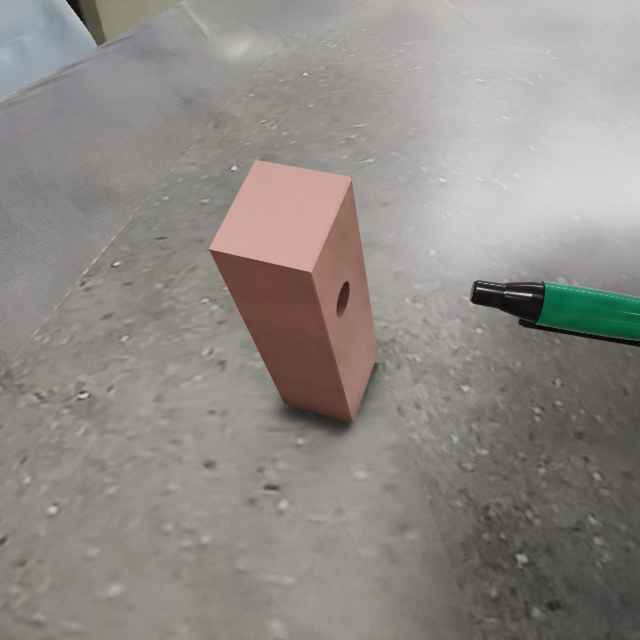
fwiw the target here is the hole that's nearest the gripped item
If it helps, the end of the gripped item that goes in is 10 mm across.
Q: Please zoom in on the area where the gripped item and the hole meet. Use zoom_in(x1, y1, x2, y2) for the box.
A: zoom_in(250, 100, 640, 490)
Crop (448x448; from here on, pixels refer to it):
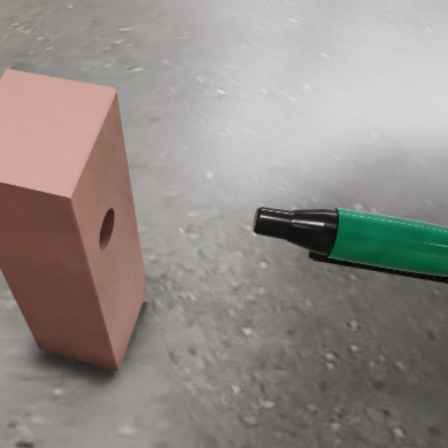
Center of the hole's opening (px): (106, 229)
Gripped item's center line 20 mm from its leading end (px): (341, 234)
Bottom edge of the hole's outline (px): (102, 251)
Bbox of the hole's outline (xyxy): [99, 208, 114, 250]
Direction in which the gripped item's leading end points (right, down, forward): [-0.98, -0.17, 0.09]
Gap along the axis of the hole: 33 mm
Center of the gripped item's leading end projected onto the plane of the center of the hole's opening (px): (119, 190)
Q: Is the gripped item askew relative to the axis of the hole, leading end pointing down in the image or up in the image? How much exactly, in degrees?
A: Down, 3°
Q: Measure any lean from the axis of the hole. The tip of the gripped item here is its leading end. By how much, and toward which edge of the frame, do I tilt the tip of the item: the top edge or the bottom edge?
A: 3° toward the top edge
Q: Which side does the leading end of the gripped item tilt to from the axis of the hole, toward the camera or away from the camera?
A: Toward
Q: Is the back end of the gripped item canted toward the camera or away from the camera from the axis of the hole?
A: Away
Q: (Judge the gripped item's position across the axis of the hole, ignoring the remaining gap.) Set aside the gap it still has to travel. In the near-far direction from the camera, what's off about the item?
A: It's too far from the camera.
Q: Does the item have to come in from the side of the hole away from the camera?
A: Yes
